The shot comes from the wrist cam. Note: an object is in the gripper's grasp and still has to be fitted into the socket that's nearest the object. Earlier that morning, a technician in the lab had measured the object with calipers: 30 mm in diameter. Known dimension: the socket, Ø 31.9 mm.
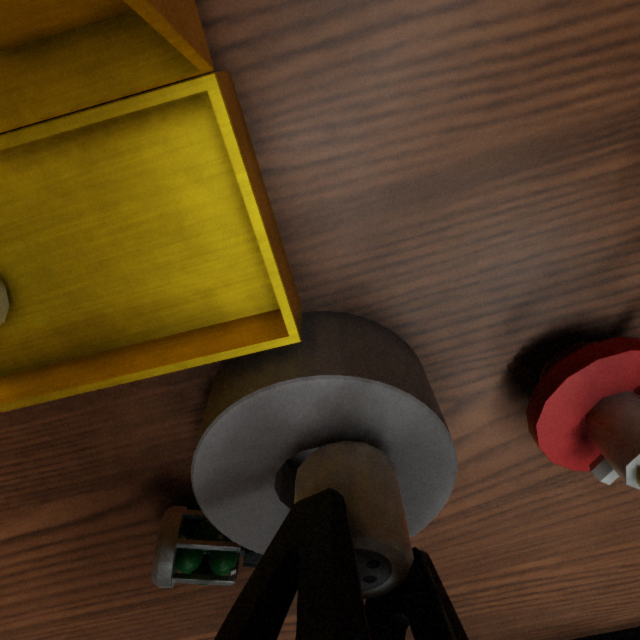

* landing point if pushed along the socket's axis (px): (344, 464)
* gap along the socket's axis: 3.5 mm

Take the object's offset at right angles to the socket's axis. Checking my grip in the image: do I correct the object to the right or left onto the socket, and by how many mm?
Left, 6.6 mm

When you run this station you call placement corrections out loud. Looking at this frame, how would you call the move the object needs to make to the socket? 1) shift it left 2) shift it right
1

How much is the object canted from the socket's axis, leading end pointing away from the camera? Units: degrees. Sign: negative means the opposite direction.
-2
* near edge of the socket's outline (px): (321, 446)
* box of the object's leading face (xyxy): [297, 438, 394, 504]

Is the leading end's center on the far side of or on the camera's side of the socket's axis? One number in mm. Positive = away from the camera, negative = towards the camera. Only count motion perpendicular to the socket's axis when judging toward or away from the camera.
-7.9
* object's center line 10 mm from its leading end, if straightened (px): (349, 500)
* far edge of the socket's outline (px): (328, 517)
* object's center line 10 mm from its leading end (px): (348, 501)
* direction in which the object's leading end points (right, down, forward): [-0.02, -0.52, 0.85]
